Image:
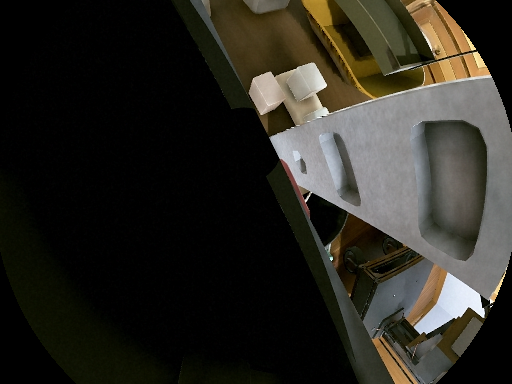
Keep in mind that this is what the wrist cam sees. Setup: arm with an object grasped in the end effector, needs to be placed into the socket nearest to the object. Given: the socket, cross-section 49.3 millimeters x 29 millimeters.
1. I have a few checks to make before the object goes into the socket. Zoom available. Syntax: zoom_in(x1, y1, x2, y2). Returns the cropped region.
zoom_in(240, 90, 380, 230)
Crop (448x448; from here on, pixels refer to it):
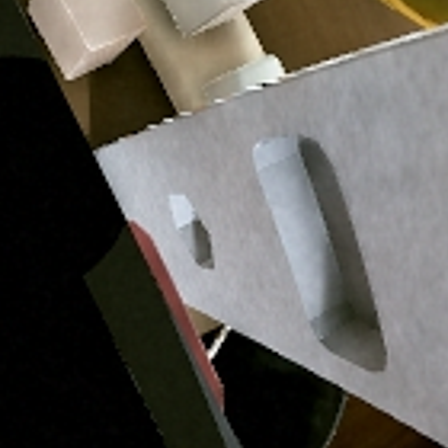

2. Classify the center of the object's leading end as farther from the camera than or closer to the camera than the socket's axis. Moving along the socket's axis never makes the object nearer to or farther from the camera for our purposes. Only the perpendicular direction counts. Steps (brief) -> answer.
Leading end at (179, 310), socket at (320, 255)
Gap along the axis ≈ 28.6 mm
Pushed straight in, it lands at (293, 251)
Its miss has a component of 22.6 px farther from the camera
Scale that way ≈ 2.15 px/mm
Offset = 22.6 / 2.15 = 10.5 mm
Answer: farther

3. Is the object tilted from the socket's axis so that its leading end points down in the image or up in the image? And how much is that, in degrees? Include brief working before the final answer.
Leading end at (179, 310)
10 mm back along its center line: (136, 333)
If it were straight, that would be at (135, 332)
The difference has a component of 1.4 px down in the image
At about 5.02 px/mm, that's 1.4 / 5.02 = 0.3 mm
Its rear end leans asin(0.3 / 10) = 2° that way, so its leading end points up in the image
Answer: up, 2 degrees

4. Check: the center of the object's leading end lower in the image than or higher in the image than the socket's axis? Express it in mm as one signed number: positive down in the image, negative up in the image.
-3.3

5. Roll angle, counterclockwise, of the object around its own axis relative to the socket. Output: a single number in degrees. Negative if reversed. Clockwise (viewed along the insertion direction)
+5
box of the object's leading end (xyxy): [124, 217, 235, 407]
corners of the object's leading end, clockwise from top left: (124, 221), (147, 217), (235, 407), (202, 383)
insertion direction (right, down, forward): [0.90, -0.44, 0.02]
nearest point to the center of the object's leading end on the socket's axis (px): (198, 319)
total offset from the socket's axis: 11.0 mm
